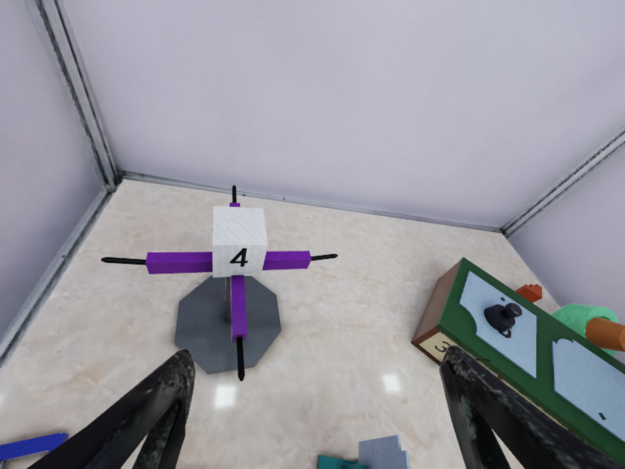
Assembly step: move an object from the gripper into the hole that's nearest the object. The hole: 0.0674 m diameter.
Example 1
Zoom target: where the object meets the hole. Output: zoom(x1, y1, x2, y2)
zoom(525, 290, 625, 390)
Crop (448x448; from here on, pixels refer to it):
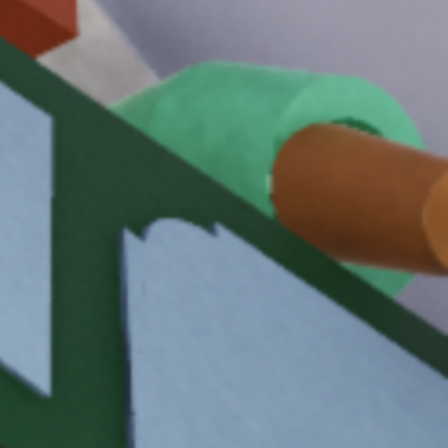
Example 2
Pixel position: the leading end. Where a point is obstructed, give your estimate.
(332, 191)
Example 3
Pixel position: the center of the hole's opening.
(354, 190)
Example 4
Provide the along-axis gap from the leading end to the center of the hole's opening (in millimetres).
4.6
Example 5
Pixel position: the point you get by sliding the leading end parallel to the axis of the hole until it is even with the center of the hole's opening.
(319, 189)
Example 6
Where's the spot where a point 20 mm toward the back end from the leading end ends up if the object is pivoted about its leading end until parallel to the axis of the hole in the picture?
(389, 203)
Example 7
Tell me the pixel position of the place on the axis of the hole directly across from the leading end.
(367, 192)
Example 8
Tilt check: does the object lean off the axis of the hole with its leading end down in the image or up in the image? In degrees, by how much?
2° up
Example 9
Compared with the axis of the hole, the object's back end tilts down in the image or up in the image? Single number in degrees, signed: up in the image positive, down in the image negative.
-2
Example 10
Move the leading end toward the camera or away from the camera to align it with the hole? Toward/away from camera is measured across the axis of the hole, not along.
Away
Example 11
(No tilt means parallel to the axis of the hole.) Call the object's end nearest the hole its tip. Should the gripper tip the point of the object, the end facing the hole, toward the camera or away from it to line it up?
Toward the camera
